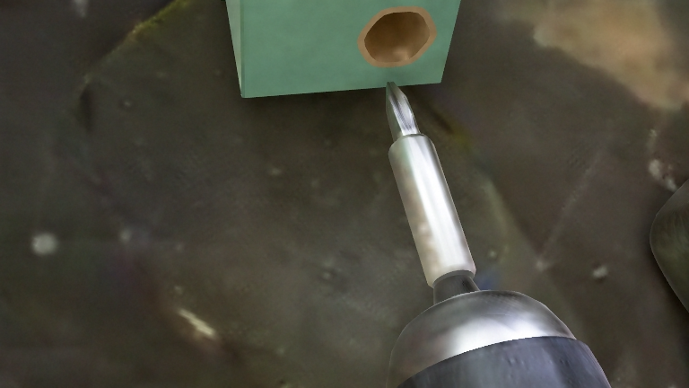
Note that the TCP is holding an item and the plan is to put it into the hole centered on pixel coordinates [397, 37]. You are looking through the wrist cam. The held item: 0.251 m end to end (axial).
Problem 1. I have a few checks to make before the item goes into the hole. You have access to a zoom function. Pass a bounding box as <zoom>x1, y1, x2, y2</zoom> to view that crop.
<zoom>290, 0, 530, 240</zoom>
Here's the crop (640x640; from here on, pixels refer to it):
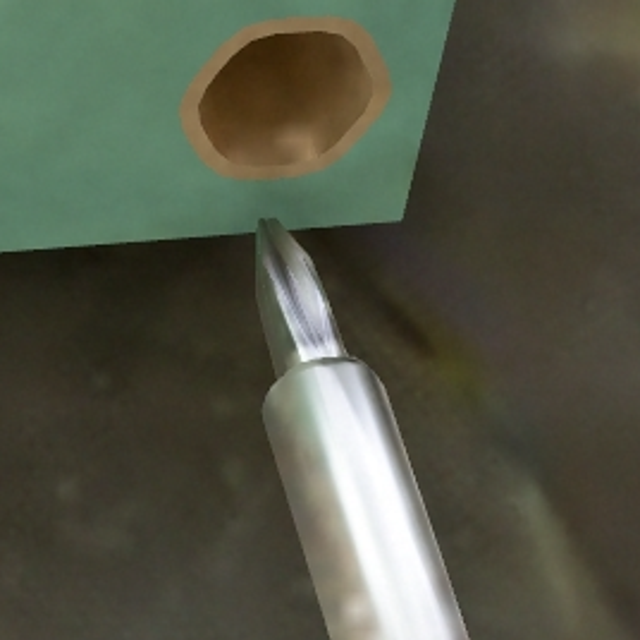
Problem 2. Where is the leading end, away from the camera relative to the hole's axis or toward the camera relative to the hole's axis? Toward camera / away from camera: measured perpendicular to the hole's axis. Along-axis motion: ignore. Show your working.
Leading end at (264,219), hole at (286,100)
Gap along the axis ≈ 2.3 mm
Pushed straight in, it lands at (258,200)
Its miss has a component of 84.9 px away from the camera
Scale that way ≈ 8.87 px/mm
Offset = 84.9 / 8.87 = 9.6 mm
Answer: away
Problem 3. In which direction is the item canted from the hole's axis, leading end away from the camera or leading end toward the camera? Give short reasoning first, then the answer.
Leading end at (264,219)
30 mm back along its center line: (363,518)
If it were straight, that would be at (355,507)
The difference has a component of 13.3 px away from the camera
At about 7.84 px/mm, that's 13.3 / 7.84 = 1.7 mm
Its tail end leans asin(1.7 / 30) = 3° that way, so its leading end points toward the camera
Answer: toward
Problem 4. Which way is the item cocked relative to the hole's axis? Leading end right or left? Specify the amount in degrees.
left, 1°
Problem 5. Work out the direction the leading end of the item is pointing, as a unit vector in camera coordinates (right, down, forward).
[-0.21, -0.81, 0.55]
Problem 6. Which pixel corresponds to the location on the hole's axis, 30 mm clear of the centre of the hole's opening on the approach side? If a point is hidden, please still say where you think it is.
(383,387)
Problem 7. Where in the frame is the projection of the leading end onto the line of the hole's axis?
(292,120)
